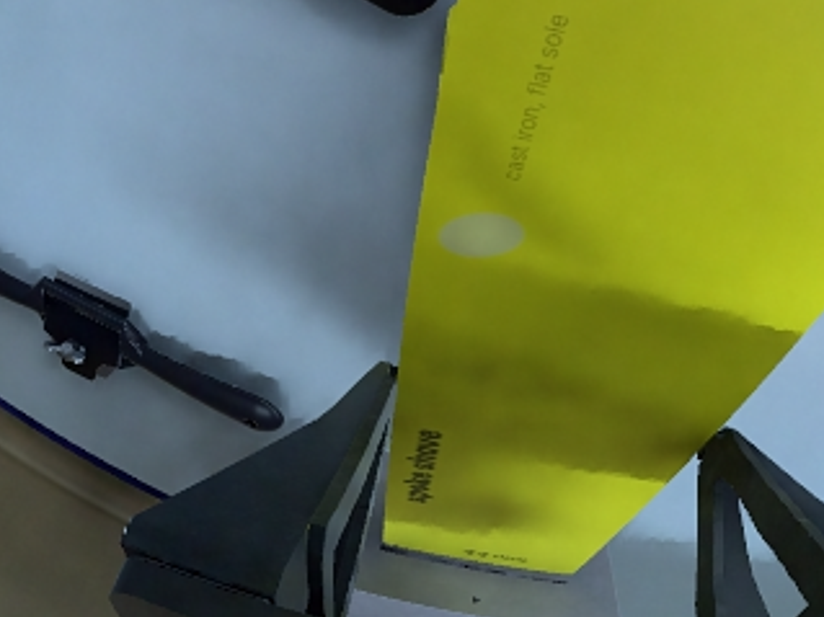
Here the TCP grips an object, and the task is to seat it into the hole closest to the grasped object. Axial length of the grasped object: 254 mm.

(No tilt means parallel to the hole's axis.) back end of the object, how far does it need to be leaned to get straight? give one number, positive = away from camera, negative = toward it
+24.3°
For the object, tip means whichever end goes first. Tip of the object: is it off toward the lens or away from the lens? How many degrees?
Away from the lens, 24.3°
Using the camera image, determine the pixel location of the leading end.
[478, 561]
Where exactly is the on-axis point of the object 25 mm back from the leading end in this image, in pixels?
[488, 543]
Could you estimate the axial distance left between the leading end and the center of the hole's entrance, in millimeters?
4
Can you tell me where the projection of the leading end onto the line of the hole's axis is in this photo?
[478, 562]
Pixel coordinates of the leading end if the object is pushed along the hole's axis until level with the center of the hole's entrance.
[476, 566]
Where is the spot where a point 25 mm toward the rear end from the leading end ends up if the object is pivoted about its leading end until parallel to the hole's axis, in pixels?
[494, 520]
